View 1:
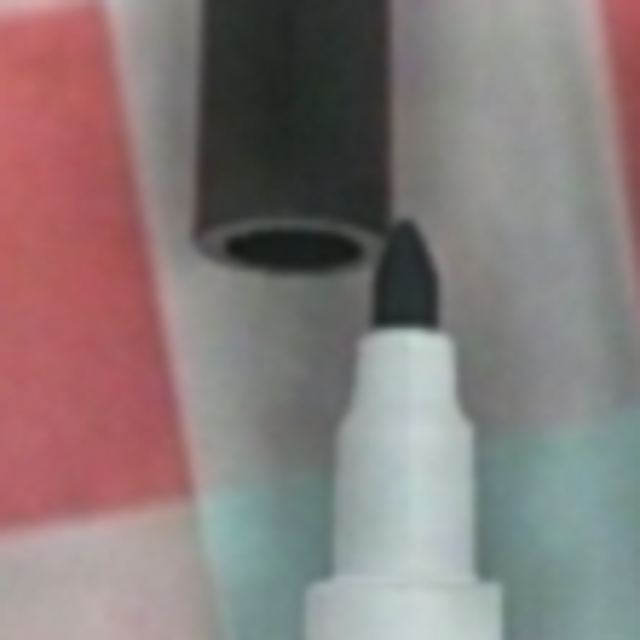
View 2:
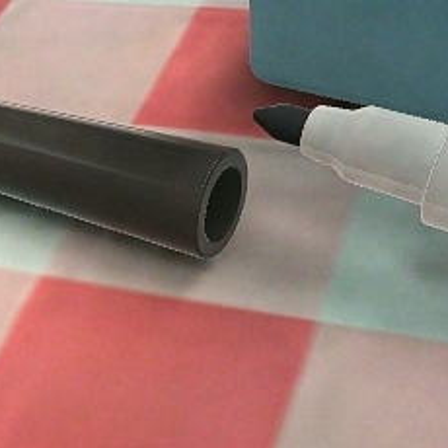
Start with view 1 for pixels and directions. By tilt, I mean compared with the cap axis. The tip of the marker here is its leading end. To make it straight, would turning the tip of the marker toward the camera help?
No
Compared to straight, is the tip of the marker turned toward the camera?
Yes
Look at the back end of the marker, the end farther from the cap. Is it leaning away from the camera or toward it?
Away
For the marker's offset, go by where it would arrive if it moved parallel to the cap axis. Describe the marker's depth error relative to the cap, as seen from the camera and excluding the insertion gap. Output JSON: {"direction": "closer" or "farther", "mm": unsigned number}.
{"direction": "closer", "mm": 10.0}
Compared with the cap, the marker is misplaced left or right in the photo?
Right
